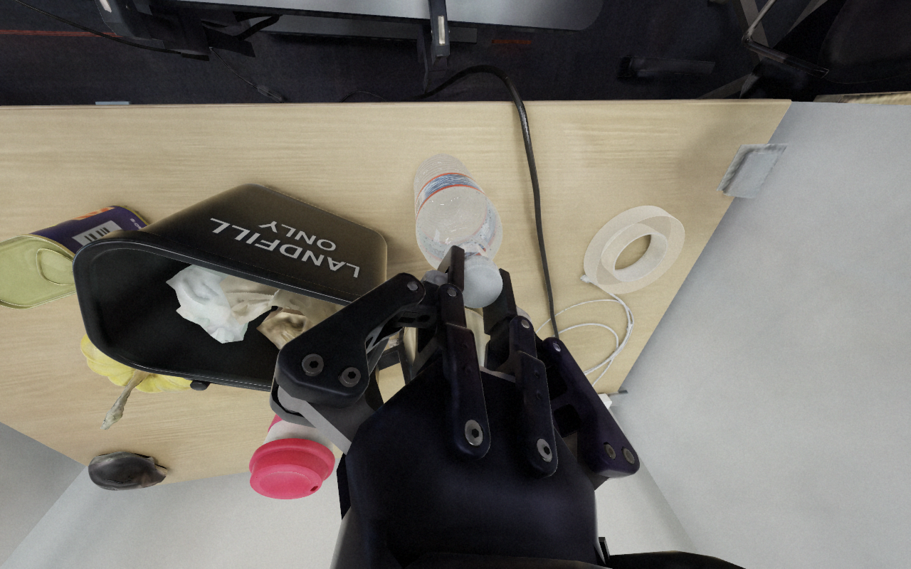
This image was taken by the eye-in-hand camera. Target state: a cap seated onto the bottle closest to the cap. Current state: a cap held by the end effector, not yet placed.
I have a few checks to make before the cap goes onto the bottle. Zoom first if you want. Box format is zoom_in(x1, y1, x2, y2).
zoom_in(440, 220, 540, 320)
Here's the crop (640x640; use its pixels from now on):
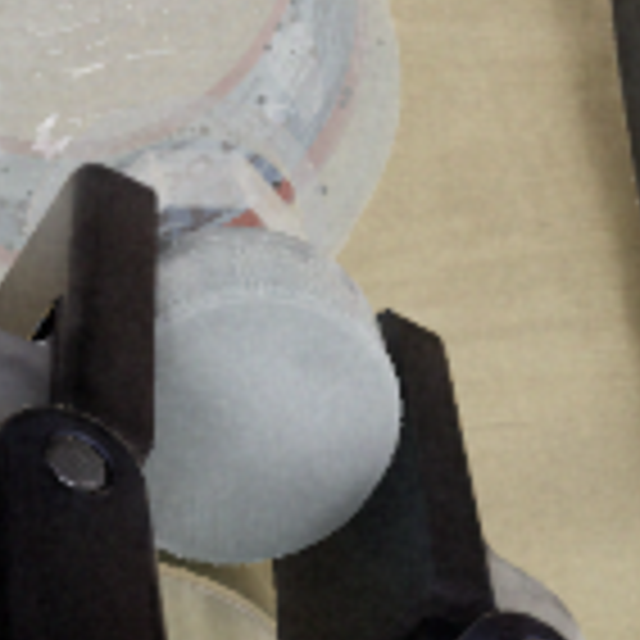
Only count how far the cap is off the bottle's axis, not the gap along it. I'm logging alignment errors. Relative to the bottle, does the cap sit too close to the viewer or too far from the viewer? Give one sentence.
It sits too far from the viewer.
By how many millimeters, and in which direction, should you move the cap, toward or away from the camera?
1.7 mm toward the camera
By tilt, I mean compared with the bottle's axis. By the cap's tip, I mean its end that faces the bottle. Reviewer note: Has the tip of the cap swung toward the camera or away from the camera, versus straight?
The tip has swung 8° away from the camera.
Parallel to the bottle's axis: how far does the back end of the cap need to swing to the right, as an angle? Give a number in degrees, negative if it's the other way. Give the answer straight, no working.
0
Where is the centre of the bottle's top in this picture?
(196, 294)
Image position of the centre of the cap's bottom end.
(224, 371)
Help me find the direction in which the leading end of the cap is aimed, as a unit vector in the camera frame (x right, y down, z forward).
[-0.09, -0.47, 0.88]
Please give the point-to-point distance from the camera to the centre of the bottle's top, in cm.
16.5 cm
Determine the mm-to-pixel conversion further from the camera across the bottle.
8.7
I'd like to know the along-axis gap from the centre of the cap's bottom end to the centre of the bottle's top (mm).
10.9 mm
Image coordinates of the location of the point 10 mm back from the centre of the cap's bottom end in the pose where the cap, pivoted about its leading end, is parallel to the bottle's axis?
(247, 435)
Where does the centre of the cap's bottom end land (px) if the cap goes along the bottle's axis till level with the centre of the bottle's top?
(202, 307)
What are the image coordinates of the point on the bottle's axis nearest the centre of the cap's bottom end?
(218, 357)
